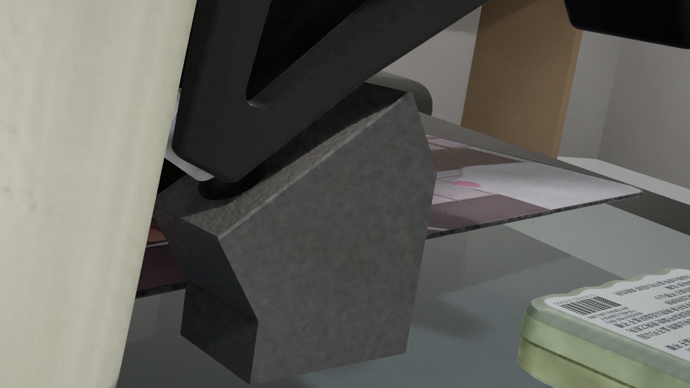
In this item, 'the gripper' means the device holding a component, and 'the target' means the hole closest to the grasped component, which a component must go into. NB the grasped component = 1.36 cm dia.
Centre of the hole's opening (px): (233, 177)
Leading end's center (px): (214, 151)
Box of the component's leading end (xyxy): [190, 122, 239, 180]
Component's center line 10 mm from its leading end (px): (177, 125)
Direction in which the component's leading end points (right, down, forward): [0.62, 0.47, 0.63]
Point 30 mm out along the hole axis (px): (173, 47)
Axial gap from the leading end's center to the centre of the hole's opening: 8 mm
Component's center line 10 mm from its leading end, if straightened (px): (194, 108)
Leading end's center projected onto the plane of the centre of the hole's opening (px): (229, 182)
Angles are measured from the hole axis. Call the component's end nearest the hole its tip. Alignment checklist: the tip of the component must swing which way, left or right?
left
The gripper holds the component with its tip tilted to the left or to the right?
The tip is tilted to the right.
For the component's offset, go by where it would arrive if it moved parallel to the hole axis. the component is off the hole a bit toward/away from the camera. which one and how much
toward, 2 mm
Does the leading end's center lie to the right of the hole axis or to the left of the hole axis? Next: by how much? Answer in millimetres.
1 mm left
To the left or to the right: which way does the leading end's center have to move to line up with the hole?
Right
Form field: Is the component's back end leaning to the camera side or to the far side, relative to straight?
The back end leans 9° to the camera side.
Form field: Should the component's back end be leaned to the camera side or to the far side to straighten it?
The back end should be leaned 9° to the far side.
